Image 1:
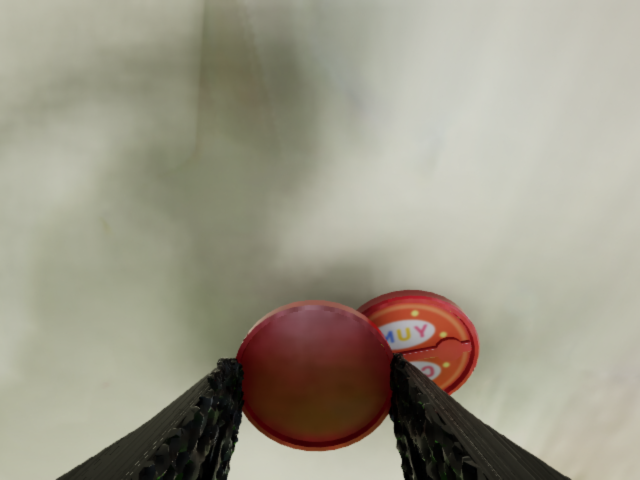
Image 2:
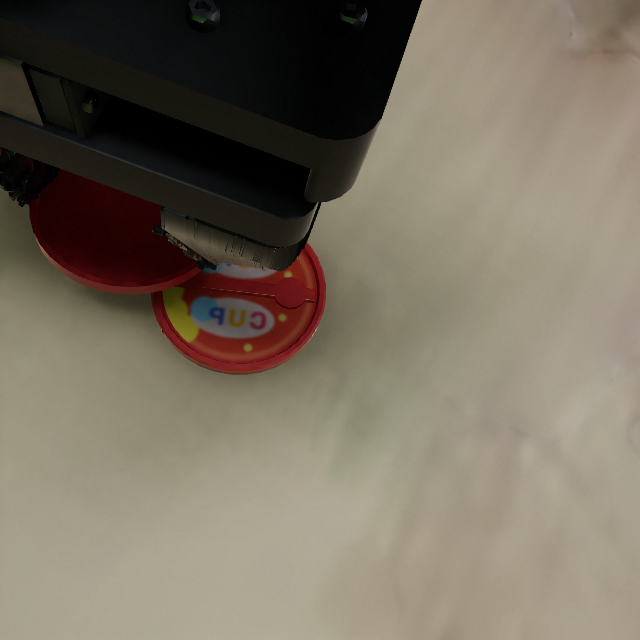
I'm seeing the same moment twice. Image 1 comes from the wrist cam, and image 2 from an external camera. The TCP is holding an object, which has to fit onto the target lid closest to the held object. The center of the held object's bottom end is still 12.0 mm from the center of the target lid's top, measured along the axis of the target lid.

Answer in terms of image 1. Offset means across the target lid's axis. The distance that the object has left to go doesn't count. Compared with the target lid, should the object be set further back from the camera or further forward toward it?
Further back
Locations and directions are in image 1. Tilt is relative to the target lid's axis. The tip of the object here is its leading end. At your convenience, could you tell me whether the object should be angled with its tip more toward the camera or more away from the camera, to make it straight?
Toward
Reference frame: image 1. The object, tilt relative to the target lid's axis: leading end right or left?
left
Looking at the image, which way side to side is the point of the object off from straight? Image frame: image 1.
Left
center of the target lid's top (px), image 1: (408, 357)
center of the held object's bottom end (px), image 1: (315, 373)
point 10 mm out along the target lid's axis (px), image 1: (415, 379)
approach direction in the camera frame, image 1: [0.03, -0.35, 0.93]
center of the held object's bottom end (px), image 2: (133, 215)
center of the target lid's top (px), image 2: (240, 286)
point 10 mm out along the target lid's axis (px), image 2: (240, 271)
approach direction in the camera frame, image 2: [-0.14, 0.34, 0.93]
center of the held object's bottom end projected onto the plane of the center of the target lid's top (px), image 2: (139, 236)
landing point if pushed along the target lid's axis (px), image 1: (317, 347)
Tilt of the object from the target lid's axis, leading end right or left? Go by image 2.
left
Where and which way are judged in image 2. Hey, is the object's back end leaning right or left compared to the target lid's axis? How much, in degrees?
right, 5 degrees
